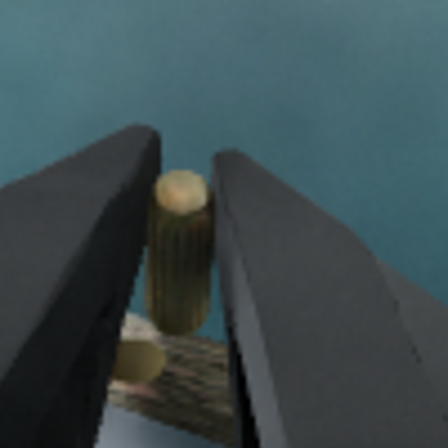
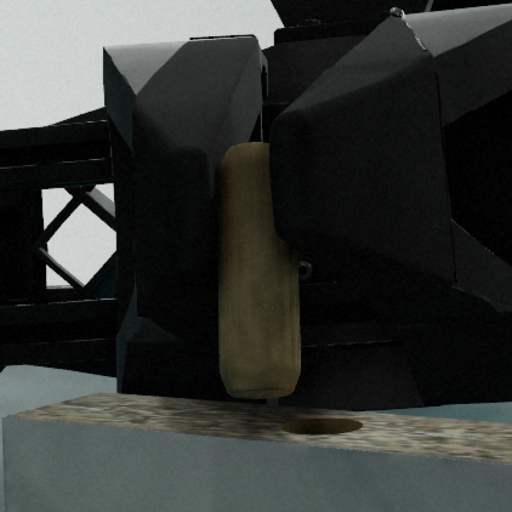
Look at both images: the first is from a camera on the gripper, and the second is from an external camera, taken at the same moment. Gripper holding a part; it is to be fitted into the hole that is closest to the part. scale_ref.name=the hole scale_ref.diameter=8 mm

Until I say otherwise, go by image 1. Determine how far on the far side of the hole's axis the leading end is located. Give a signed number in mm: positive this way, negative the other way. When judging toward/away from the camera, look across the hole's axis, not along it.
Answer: +3.2
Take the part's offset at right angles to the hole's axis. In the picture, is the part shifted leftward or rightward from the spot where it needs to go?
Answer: It's shifted rightward.
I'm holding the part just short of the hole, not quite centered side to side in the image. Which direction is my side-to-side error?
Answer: Rightward.
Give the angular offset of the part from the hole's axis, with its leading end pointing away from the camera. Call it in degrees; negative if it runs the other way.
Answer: +20
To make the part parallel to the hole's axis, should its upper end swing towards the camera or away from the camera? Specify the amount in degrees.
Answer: away, 20°
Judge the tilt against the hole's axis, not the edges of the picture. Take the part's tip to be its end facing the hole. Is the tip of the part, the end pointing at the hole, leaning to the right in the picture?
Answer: No
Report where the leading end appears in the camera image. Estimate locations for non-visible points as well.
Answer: [176, 316]
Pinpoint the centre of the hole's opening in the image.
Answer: [132, 361]
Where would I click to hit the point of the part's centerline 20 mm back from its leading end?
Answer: [181, 216]
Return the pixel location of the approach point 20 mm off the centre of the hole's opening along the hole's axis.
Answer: [127, 218]
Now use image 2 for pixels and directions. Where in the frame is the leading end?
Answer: [260, 395]
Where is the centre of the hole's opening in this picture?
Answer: [321, 427]
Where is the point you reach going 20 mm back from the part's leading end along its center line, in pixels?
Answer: [256, 195]
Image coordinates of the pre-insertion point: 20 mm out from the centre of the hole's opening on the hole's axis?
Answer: [316, 221]
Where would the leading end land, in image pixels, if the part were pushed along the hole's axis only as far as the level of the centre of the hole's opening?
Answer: [261, 435]
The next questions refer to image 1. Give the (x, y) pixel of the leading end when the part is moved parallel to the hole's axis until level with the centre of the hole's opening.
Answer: [177, 342]
